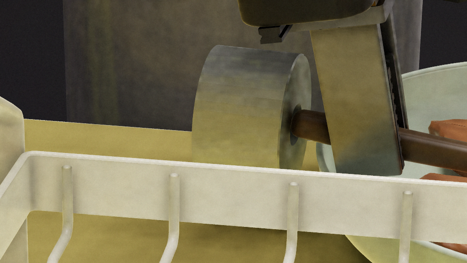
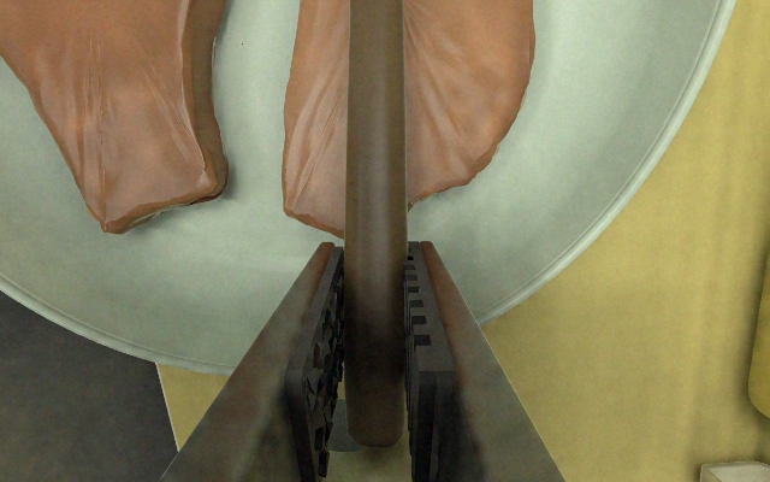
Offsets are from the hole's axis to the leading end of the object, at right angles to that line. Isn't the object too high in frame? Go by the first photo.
Yes
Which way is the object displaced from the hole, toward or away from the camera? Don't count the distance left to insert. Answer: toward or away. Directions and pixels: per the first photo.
toward
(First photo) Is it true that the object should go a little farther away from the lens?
Yes
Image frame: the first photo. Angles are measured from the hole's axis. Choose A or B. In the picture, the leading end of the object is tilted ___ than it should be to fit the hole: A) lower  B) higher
B
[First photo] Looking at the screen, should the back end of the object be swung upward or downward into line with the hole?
upward
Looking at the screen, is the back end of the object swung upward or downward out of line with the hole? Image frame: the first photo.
downward
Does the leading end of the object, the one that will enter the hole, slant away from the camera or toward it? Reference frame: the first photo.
toward
